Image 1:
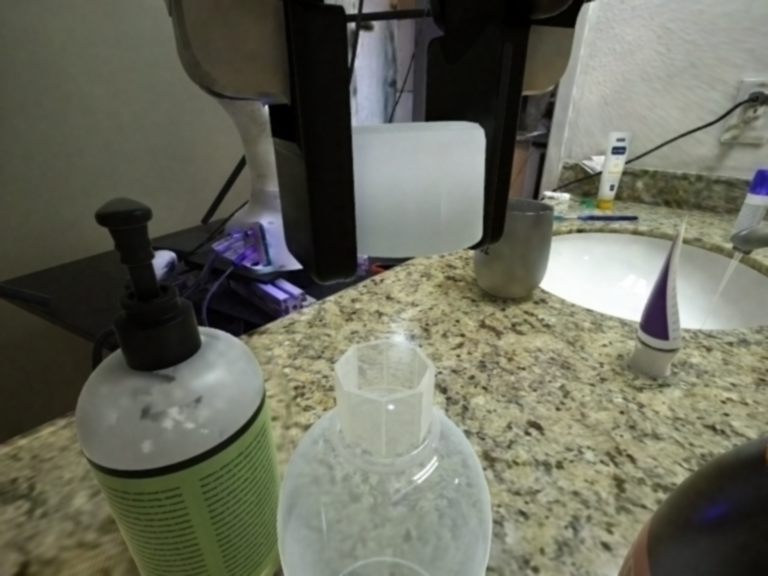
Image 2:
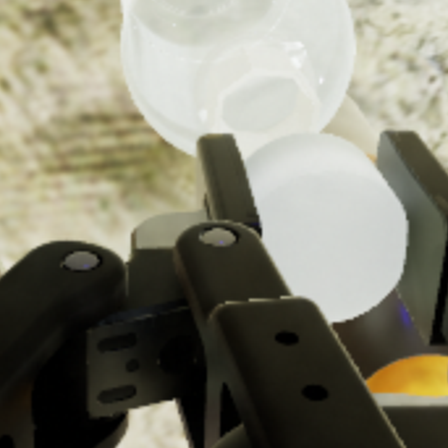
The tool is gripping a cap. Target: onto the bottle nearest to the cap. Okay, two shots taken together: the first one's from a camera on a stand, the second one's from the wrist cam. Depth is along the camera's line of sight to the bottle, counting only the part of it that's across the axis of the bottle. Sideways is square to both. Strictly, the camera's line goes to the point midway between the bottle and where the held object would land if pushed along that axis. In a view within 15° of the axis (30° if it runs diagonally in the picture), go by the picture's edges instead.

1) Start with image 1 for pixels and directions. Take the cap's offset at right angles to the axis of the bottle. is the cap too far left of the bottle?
no
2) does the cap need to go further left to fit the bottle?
yes
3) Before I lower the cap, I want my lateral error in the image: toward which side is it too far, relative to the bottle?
The right.
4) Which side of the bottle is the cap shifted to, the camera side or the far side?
The camera side, 2.7 mm.
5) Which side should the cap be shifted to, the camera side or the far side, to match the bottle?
The far side, 2.7 mm.
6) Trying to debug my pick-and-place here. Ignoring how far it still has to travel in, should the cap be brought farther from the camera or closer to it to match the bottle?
Farther
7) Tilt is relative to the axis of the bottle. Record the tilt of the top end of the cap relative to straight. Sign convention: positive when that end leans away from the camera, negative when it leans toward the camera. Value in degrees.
4°
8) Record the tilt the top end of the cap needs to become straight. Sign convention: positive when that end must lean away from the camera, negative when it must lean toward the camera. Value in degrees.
-4°
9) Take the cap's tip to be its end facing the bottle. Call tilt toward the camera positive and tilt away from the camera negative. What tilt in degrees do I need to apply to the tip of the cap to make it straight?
-4°
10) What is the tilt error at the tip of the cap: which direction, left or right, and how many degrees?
Right, 2°
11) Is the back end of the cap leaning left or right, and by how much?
Left, 2°
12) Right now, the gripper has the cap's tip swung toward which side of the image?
Right
